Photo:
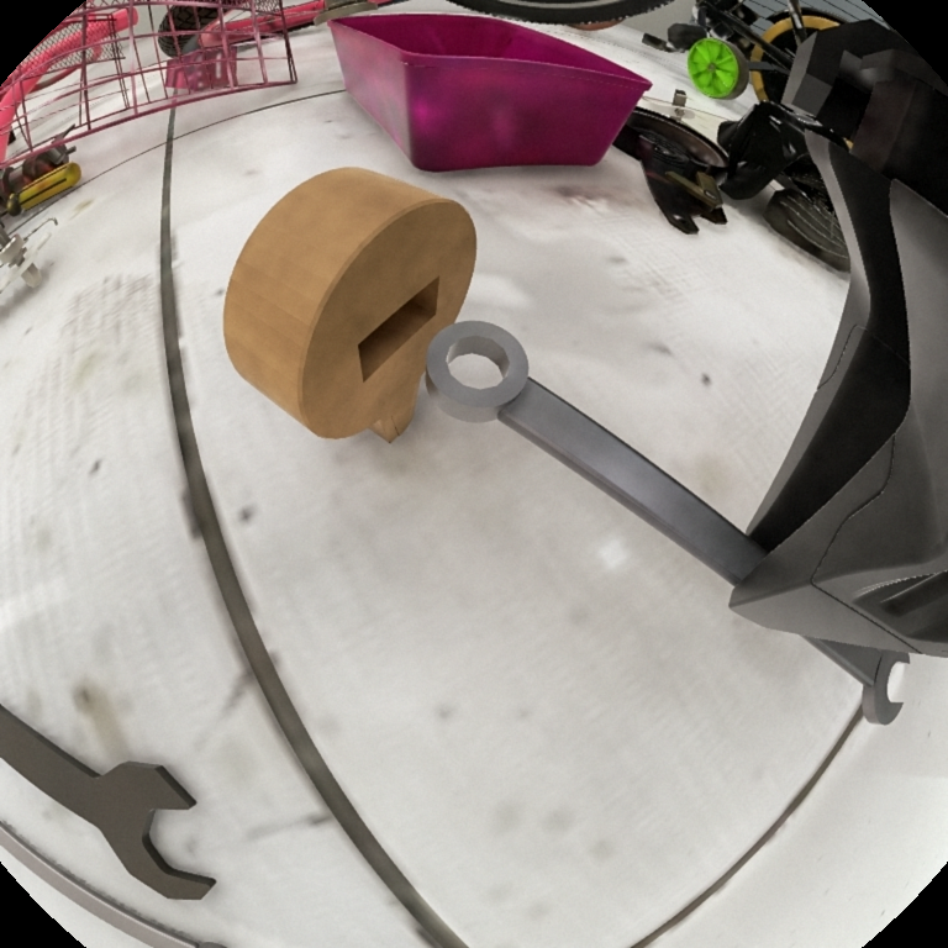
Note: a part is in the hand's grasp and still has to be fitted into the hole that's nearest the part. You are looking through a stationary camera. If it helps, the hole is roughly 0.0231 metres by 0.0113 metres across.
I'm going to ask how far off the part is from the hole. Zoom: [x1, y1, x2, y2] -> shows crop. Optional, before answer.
[260, 150, 770, 660]
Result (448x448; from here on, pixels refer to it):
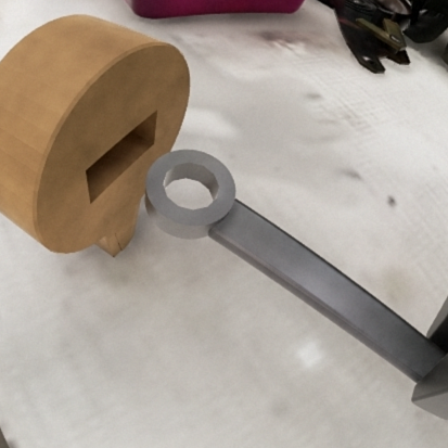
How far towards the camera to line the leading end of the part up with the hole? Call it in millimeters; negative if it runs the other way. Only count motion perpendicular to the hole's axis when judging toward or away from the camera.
-2.5
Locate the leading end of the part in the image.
(153, 170)
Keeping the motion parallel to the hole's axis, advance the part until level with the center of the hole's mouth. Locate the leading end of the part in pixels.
(120, 151)
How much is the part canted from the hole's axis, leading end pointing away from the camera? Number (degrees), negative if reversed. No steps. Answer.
-3.0
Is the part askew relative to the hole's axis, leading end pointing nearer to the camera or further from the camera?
nearer
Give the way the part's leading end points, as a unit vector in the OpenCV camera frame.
[-0.83, -0.55, 0.06]
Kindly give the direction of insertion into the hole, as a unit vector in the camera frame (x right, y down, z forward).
[-0.82, -0.56, 0.12]
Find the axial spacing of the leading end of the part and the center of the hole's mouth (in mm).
8.7 mm
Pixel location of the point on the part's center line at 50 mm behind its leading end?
(359, 306)
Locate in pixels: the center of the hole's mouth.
(123, 155)
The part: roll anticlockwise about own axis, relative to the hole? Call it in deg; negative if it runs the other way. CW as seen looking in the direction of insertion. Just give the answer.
+4.0
